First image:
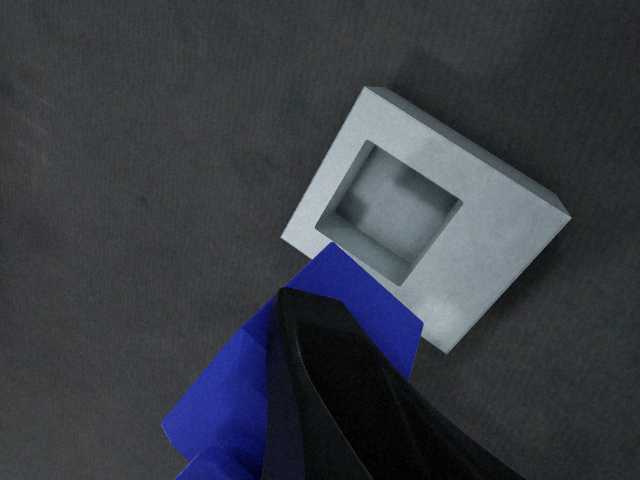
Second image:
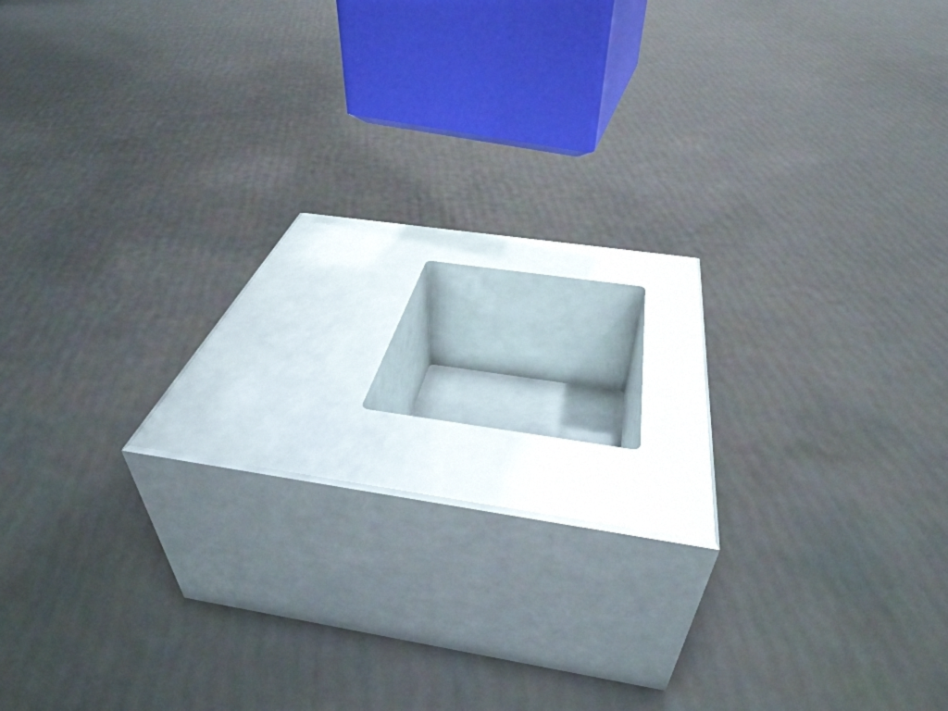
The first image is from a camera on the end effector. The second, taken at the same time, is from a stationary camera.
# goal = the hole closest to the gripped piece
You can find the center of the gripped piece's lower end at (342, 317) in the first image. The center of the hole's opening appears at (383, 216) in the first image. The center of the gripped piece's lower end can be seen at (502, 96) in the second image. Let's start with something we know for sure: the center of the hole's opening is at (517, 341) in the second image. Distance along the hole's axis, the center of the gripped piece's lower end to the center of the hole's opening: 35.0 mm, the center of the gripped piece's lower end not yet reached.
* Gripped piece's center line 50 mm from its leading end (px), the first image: (292, 394)
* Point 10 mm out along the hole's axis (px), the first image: (378, 222)
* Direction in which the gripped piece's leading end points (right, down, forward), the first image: [0.34, -0.30, 0.89]
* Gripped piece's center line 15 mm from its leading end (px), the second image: (505, 16)
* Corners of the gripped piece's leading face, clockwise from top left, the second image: (349, 123), (437, 47), (633, 73), (589, 162)
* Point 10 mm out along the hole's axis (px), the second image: (520, 299)
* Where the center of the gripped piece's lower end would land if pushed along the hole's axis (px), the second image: (495, 248)
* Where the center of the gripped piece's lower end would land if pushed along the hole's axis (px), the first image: (364, 282)
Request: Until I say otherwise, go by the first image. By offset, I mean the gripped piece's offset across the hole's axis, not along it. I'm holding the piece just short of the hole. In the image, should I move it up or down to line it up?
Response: up
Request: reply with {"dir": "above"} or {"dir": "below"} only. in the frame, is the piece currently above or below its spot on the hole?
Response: {"dir": "below"}
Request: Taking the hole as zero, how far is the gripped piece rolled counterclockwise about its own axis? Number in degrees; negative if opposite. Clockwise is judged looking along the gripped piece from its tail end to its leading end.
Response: -8
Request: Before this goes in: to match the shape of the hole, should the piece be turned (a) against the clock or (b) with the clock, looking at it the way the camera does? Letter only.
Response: a
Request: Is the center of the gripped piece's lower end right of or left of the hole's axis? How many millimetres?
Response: Left, 7.6 mm
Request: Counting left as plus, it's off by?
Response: 7.6 mm
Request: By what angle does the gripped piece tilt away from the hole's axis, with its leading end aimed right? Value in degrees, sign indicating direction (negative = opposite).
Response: 0
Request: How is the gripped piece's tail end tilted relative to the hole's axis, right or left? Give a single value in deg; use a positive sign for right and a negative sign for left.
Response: 0
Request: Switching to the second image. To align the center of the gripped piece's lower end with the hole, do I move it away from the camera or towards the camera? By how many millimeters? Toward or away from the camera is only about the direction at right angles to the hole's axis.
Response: Towards, 33.2 mm
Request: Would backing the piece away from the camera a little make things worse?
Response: Yes
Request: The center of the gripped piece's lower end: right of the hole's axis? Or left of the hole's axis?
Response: Left
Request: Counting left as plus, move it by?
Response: -5.6 mm
